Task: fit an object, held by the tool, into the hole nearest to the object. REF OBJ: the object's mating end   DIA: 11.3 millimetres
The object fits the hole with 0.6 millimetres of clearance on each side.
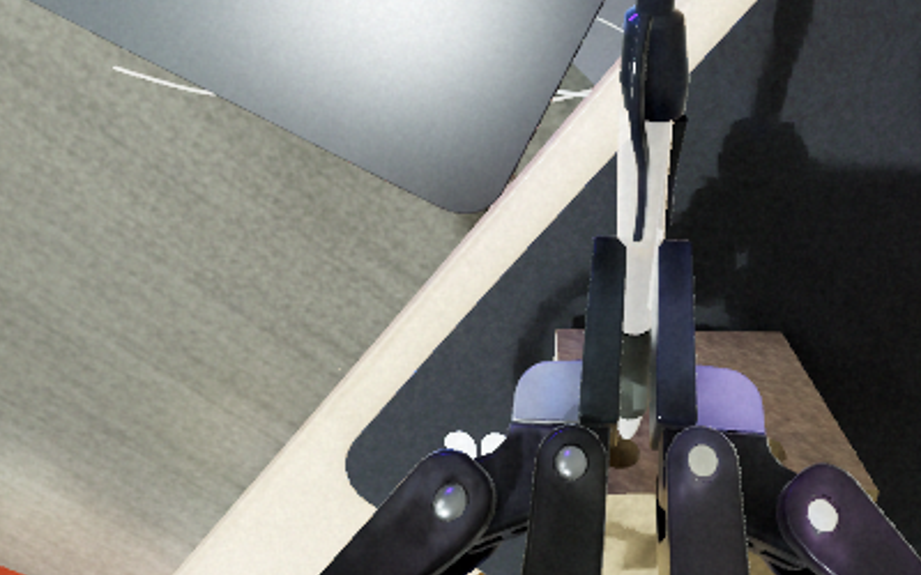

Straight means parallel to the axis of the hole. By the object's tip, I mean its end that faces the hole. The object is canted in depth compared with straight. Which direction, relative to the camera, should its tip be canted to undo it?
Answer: Toward the camera

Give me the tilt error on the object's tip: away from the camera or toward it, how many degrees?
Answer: Away from the camera, 20°

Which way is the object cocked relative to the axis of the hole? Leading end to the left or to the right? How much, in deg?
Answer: 1° right

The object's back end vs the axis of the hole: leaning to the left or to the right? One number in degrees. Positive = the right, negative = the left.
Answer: -1

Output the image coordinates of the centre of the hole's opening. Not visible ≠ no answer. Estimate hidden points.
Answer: (619, 451)

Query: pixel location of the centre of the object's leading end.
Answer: (626, 433)

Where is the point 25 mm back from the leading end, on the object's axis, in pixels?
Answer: (630, 387)

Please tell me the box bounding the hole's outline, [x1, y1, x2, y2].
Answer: [598, 436, 640, 468]

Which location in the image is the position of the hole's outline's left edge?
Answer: (598, 449)

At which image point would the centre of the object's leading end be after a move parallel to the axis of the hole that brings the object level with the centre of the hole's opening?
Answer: (624, 452)

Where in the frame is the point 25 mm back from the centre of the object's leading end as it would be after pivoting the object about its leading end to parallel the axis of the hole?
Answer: (635, 363)

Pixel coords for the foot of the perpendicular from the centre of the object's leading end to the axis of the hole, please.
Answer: (621, 432)
